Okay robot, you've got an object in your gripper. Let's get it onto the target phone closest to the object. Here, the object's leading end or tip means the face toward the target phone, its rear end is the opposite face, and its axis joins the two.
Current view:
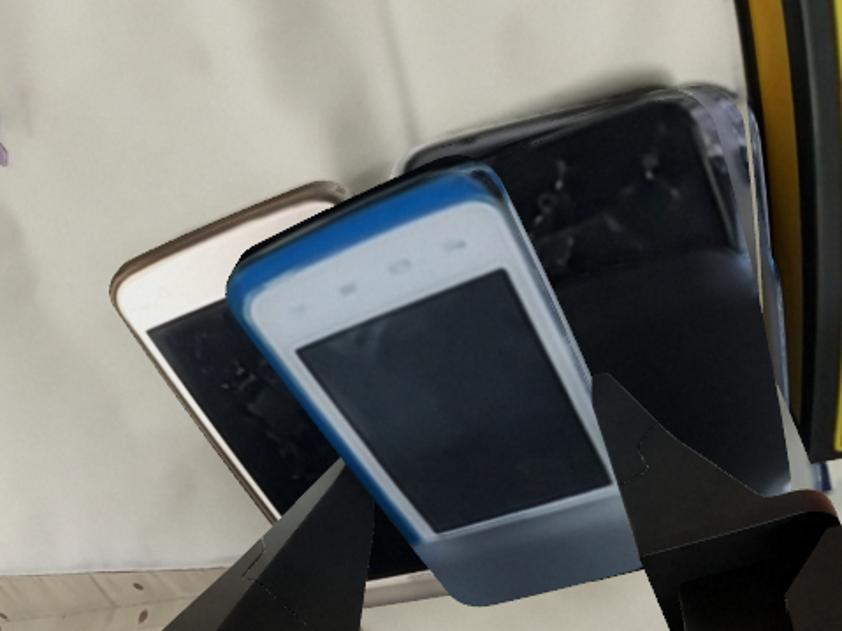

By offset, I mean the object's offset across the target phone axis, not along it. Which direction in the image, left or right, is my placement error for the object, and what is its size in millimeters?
Left, 38.6 mm
